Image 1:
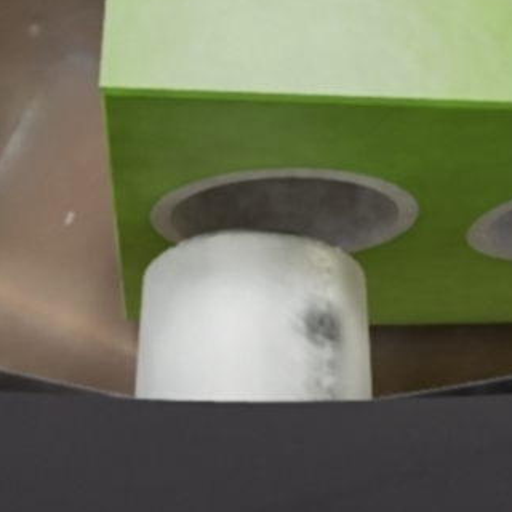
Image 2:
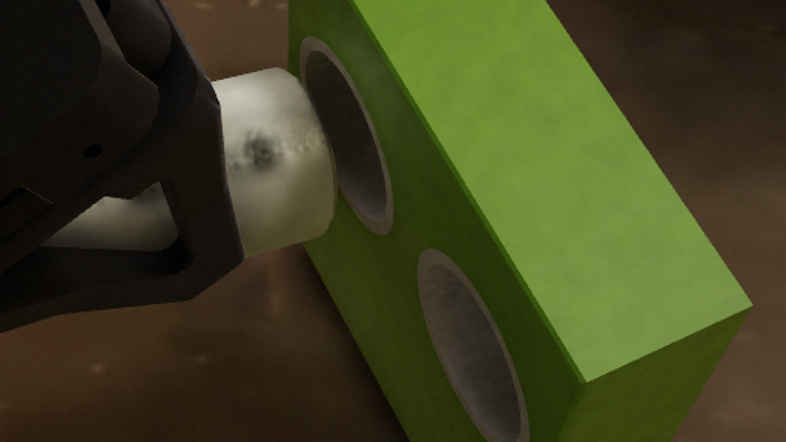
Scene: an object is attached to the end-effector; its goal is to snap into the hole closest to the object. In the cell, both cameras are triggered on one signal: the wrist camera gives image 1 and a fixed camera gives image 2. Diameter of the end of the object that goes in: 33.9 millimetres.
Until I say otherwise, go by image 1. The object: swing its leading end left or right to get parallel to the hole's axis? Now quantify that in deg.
0 deg
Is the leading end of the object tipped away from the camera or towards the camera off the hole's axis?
away
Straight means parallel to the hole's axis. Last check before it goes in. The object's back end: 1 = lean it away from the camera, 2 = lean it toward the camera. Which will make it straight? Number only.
1
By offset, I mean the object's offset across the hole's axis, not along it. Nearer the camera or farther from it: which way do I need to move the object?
Nearer the camera.
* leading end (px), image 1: (254, 277)
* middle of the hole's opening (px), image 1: (284, 220)
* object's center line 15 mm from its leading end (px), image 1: (253, 368)
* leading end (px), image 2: (301, 151)
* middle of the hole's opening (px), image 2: (344, 136)
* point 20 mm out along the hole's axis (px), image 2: (249, 174)
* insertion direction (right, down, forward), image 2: [0.89, -0.37, 0.28]
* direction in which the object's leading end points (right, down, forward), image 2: [0.87, -0.25, 0.42]
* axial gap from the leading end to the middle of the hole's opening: 7.2 mm
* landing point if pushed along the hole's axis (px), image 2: (334, 138)
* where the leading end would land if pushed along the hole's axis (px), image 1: (254, 233)
